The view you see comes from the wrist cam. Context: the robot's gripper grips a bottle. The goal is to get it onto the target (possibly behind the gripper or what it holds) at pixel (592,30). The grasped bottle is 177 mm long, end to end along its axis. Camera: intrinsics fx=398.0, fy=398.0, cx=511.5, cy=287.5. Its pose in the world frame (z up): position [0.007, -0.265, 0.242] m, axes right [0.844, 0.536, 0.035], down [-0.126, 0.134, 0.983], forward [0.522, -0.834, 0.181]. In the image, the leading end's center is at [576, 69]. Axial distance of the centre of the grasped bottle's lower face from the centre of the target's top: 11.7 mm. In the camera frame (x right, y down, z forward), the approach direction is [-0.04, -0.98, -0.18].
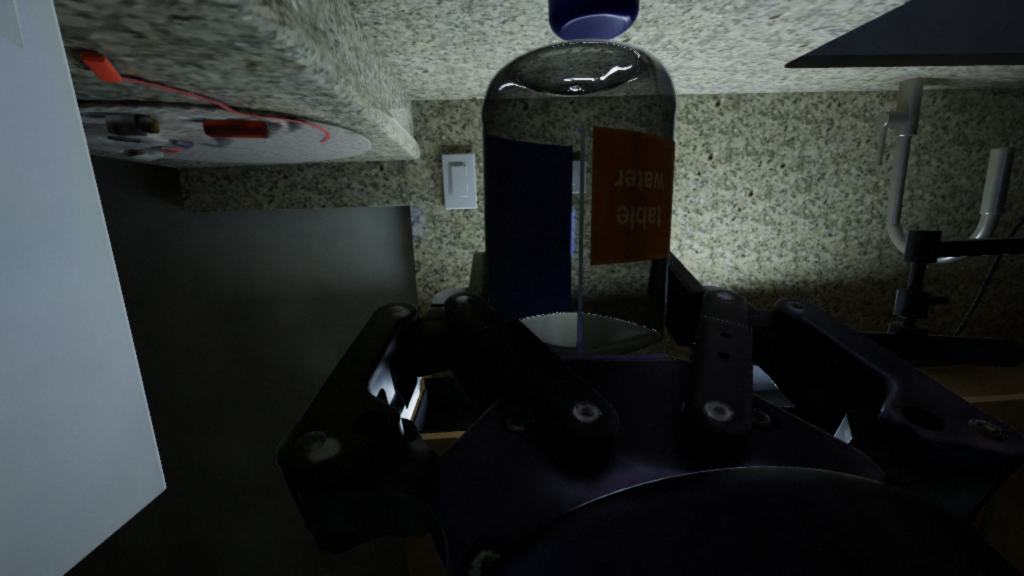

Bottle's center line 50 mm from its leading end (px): [574, 210]
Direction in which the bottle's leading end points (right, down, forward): [-0.01, -0.99, -0.17]
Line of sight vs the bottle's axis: 71°
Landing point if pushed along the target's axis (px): [576, 34]
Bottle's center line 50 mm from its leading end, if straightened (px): [577, 210]

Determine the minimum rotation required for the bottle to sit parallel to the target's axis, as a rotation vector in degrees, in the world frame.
[0, 2, 0]

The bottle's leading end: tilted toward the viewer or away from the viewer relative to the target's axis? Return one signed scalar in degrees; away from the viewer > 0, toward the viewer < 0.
1

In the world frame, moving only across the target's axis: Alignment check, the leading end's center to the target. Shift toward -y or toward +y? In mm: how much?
+y, 5.2 mm

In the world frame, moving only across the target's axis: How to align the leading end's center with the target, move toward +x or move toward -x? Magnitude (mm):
+x, 3.0 mm

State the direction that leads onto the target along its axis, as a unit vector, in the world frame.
[0.00, 0.00, -1.00]

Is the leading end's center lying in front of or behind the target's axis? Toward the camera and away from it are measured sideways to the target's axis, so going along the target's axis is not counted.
Behind

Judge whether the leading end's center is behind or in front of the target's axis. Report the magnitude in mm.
Behind, 1.8 mm

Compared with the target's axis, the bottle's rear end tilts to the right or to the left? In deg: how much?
Left, 1°

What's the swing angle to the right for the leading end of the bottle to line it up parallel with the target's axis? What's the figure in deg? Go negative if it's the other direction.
-1
